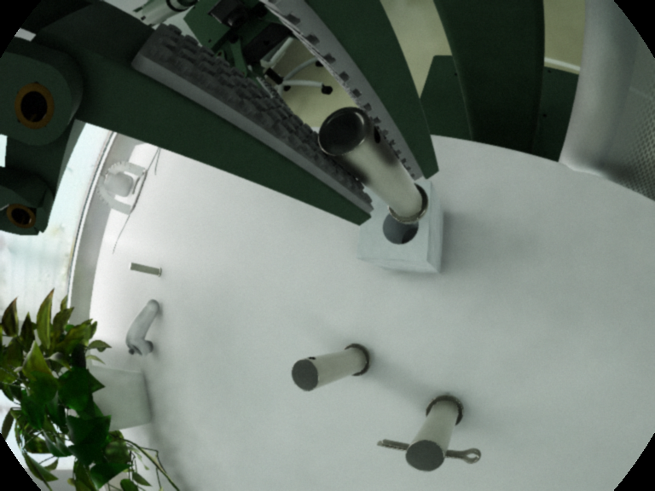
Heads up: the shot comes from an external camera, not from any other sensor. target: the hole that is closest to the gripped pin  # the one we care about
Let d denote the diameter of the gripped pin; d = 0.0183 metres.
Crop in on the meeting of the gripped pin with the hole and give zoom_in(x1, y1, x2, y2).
zoom_in(310, 110, 510, 310)
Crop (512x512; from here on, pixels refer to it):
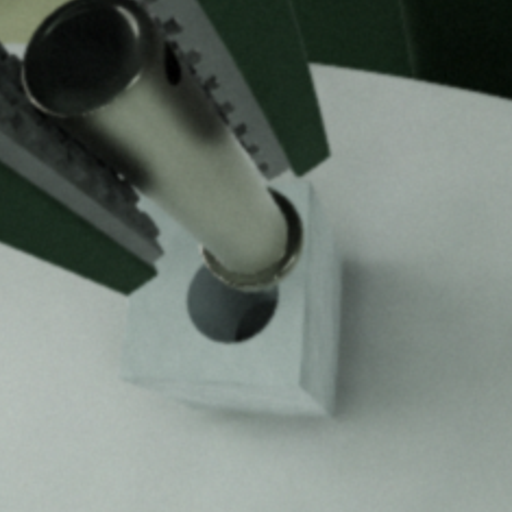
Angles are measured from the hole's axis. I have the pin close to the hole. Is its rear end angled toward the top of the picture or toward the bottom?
Bottom
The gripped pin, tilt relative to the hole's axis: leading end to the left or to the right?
left
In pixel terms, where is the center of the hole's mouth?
(231,296)
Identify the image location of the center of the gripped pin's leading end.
(253,240)
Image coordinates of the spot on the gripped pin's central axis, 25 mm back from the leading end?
(212,191)
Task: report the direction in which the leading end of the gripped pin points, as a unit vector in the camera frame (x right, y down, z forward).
[0.51, 0.12, 0.85]
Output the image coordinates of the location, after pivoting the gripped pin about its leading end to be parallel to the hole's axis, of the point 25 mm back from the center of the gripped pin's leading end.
(204,175)
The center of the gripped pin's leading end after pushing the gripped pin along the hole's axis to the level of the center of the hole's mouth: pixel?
(291,294)
